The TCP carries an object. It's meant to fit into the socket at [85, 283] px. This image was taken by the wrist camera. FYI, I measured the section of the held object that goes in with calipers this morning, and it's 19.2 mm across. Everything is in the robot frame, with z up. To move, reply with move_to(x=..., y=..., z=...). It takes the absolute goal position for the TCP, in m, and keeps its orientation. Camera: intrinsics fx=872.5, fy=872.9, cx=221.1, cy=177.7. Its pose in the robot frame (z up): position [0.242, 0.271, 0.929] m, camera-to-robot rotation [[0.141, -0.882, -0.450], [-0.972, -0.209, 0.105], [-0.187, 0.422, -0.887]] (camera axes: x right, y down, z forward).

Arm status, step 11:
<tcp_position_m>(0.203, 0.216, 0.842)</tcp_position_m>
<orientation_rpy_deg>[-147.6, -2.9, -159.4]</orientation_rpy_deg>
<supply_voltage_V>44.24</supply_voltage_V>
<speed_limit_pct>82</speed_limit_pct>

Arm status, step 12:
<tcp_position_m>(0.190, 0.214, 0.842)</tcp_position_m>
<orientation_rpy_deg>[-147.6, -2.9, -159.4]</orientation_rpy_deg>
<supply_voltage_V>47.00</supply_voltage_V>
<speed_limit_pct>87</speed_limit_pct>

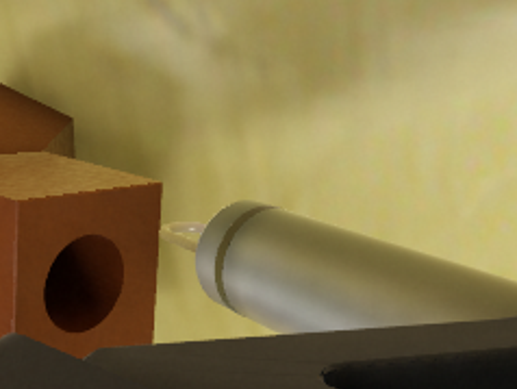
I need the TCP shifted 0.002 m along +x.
move_to(x=0.192, y=0.214, z=0.842)
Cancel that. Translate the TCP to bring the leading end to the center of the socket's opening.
move_to(x=0.174, y=0.230, z=0.845)
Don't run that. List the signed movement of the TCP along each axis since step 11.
(-0.013, -0.002, 0.000)
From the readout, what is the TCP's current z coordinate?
0.842
